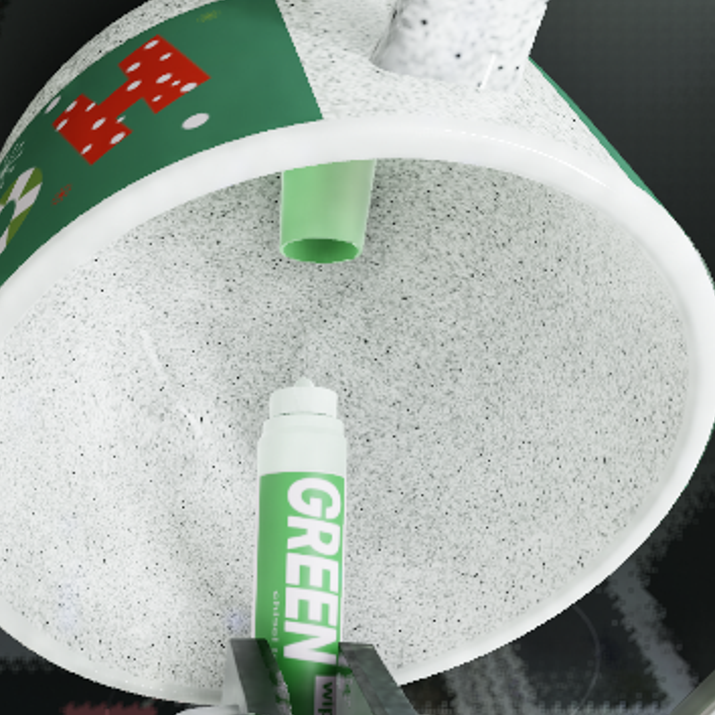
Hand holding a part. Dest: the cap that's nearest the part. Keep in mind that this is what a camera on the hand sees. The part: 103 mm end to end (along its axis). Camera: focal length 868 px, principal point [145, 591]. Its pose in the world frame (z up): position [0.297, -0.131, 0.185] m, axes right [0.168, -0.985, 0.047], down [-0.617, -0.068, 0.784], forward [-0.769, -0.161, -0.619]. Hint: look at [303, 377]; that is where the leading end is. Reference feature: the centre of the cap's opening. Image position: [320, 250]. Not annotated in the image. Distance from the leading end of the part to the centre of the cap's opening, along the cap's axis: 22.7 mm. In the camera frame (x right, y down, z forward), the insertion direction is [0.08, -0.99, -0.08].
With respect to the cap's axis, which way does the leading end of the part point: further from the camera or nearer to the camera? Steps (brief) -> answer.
If it were straight, the part would be seen about 80° from end-on
It's seen about 73° from end-on
Its tail end leans 80 - 73 = 7° nearer to the camera, so its leading end points further from the camera
So: further

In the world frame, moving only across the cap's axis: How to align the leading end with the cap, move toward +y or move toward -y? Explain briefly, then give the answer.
Move to the right ≈ 0.9 mm, along [0.23, -0.95, 0.22]
Move further from the camera ≈ -8.5 mm, along [-0.69, -0.32, -0.65]
y: 0.9 × -0.95 + -8.5 × -0.32 = 1.9 mm
So: +y

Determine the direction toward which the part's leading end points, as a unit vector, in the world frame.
[0.58, 0.02, -0.81]

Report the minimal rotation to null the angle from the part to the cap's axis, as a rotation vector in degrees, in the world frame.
[-1, -8, -1]

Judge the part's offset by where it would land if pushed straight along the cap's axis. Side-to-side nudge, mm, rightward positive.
0.9 mm

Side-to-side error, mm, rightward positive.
-0.9 mm

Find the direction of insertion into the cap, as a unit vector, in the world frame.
[0.69, 0.00, -0.73]

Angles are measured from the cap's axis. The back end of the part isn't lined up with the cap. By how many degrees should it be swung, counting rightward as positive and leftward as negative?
-4°

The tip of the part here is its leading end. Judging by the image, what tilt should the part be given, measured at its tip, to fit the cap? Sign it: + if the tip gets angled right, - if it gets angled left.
4°

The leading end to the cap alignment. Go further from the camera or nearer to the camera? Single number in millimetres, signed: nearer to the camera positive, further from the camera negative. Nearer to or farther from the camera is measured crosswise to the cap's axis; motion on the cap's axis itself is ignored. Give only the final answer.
8.5

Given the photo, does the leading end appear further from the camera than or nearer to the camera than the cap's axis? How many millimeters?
further, 8.5 mm

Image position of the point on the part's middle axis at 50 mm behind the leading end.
[296, 622]

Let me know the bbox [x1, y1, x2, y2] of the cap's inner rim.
[282, 238, 358, 262]

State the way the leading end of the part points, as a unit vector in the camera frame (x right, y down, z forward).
[0.04, -1.00, 0.05]

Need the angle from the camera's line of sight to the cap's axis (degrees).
72 deg

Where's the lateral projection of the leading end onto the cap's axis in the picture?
[309, 370]

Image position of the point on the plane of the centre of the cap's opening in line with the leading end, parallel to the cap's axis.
[314, 264]

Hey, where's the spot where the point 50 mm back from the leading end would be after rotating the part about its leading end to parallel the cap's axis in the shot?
[281, 620]
